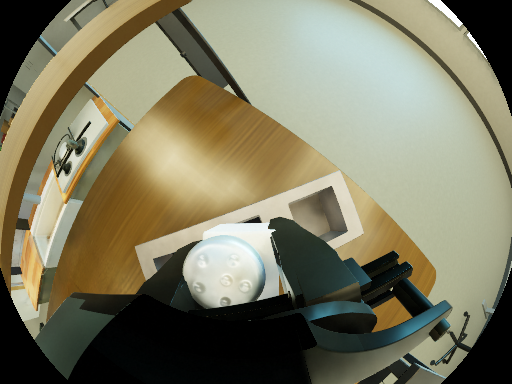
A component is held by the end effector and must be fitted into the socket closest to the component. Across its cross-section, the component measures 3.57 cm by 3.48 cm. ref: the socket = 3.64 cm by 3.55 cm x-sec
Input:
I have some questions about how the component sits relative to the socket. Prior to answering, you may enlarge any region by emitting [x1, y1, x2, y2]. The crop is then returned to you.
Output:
[180, 160, 310, 290]
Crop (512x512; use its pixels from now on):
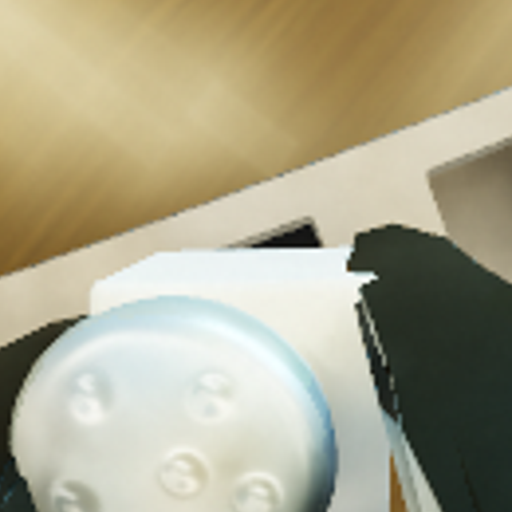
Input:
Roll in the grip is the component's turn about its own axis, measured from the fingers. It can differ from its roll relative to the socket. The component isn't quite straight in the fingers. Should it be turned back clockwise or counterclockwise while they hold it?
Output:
It should be turned back counterclockwise, 13.3 degrees.
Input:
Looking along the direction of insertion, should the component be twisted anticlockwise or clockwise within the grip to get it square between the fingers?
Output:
anticlockwise
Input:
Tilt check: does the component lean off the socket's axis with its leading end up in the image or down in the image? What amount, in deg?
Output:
up, 0.9°
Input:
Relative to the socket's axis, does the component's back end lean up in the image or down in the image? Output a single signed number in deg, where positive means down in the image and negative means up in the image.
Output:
+0.9
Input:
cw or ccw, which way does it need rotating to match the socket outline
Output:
ccw
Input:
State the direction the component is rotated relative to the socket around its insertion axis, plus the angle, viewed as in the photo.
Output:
clockwise, 18.9°
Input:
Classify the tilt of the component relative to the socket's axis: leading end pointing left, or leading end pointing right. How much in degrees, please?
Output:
left, 0.9°
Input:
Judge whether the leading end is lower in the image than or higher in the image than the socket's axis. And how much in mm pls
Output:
lower, 0.6 mm
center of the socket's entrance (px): (248, 349)
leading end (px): (260, 353)
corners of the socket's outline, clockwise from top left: (114, 285), (311, 213), (385, 407), (187, 475)
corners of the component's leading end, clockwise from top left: (151, 251), (364, 246), (369, 448), (159, 452)
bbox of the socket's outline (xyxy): [114, 213, 385, 475]
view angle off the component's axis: 9.2°
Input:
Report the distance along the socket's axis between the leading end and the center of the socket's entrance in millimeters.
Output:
Can't tell exactly from nearly end-on: probably 0 to 5 mm. A side view would settle it.
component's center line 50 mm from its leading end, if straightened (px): (226, 421)
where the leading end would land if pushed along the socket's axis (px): (260, 352)
